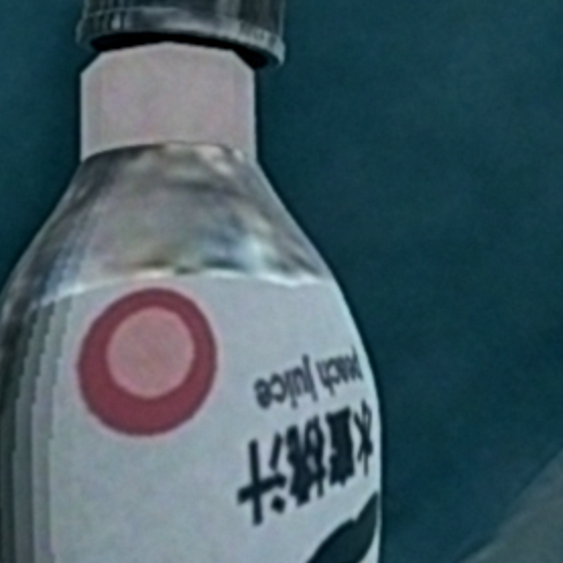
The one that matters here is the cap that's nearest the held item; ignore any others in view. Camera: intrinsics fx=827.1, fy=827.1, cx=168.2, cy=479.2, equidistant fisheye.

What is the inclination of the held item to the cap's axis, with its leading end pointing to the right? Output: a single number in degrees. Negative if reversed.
-7

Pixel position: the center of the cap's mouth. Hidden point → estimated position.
(179, 52)

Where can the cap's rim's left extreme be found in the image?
(88, 44)

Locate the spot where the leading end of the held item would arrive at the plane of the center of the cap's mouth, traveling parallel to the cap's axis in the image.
(169, 53)

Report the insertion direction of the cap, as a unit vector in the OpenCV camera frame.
[0.11, -0.95, -0.30]

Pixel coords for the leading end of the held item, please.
(167, 71)

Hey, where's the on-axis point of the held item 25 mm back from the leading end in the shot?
(169, 217)

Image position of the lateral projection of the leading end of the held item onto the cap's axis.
(177, 70)

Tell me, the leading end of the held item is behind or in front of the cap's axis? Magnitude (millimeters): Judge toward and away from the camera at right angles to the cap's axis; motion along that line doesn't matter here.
1.5 mm behind

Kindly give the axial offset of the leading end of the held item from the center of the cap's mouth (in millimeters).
3.1

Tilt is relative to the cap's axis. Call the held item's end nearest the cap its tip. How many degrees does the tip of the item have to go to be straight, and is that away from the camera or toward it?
8°, toward the camera

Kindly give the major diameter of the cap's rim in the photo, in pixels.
181

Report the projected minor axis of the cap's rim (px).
36
